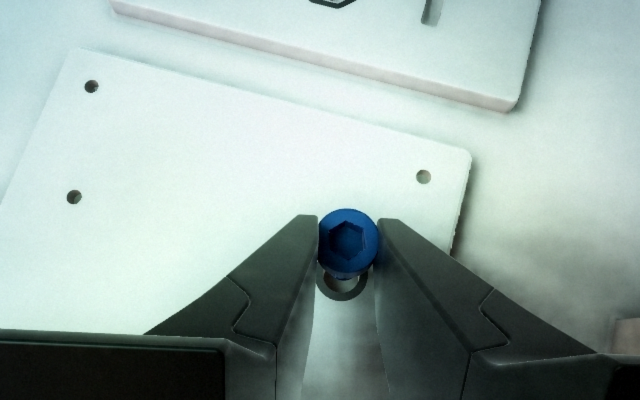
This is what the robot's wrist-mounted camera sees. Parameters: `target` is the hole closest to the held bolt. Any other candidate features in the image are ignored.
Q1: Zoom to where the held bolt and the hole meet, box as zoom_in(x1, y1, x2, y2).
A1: zoom_in(310, 230, 410, 330)
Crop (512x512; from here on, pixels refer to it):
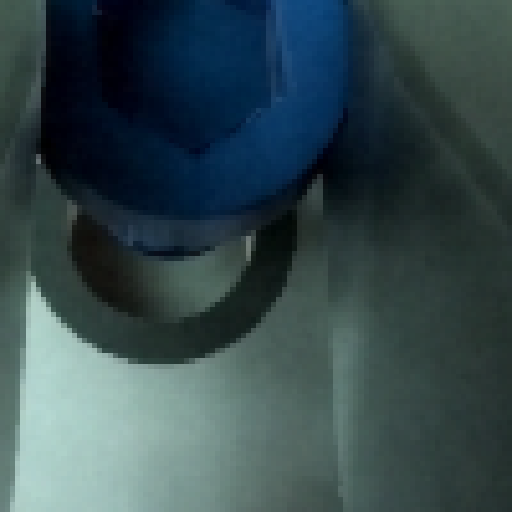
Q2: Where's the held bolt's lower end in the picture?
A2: (171, 172)
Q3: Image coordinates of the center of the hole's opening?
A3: (159, 226)
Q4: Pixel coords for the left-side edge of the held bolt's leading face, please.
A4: (83, 172)
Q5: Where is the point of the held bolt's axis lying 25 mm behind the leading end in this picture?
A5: (186, 67)
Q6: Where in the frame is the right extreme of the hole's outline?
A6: (255, 225)
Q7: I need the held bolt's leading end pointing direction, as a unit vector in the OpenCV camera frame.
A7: [0.02, 0.27, 0.96]
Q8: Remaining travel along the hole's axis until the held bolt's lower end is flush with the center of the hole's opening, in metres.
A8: Hard to tell when looking along the axis: about 0.000 to 0.013 m. A look from the side would help.
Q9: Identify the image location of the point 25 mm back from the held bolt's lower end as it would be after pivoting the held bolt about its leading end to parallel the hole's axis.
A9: (182, 78)
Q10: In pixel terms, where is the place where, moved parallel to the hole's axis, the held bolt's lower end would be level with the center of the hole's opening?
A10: (171, 175)
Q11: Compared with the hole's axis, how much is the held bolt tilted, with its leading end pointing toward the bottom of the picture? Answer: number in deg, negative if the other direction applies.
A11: 1
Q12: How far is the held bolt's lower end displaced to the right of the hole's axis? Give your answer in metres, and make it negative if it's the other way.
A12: 0.001
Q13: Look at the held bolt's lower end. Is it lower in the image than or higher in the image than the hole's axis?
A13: higher
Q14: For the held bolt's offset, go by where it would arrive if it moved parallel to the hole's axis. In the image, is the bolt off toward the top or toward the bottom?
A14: Top
